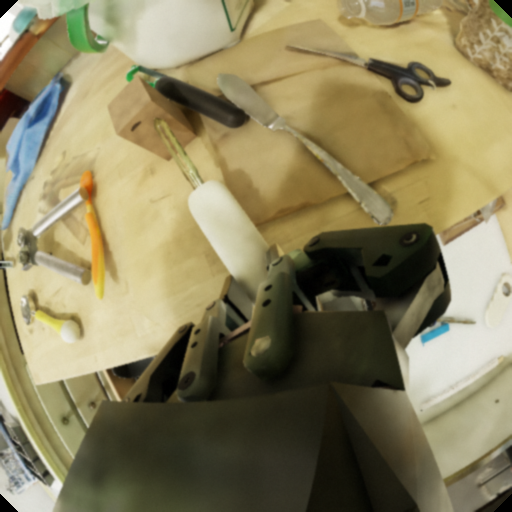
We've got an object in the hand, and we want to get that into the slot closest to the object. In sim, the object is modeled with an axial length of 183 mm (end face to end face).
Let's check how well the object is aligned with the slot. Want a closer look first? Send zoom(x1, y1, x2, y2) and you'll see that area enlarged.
zoom(110, 50, 210, 150)
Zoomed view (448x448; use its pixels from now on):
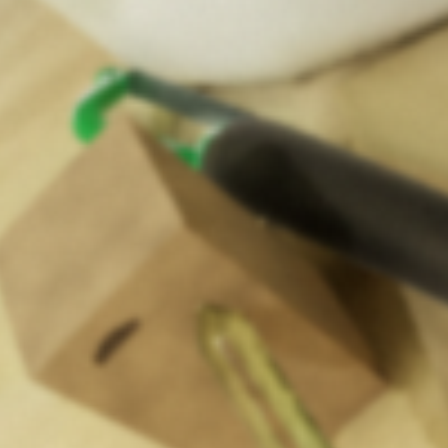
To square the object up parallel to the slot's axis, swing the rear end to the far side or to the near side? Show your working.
Leading end at [199, 305]
30 mm back along its center line: [279, 426]
If it were straight, that would be at [258, 413]
The difference has a component of 24.2 px to the far side
At about 4.17 px/mm, that's 24.2 / 4.17 = 5.8 mm
Its rear end leans asin(5.8 / 30) = 11° that way, so its leading end points to the near side
Final answer: Near side
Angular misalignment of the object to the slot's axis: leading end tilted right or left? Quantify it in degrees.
Left, 4°
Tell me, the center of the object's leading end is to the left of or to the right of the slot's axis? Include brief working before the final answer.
Leading end at [199, 305], slot at [114, 340]
Gap along the axis ≈ 3.5 mm
Pushed straight in, it lands at [193, 294]
Its miss has a component of 92.3 px right
Scale that way ≈ 5.98 px/mm
Offset = 92.3 / 5.98 = 15.4 mm
Final answer: Right
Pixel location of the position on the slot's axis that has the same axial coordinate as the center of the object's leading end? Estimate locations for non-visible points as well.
[119, 352]
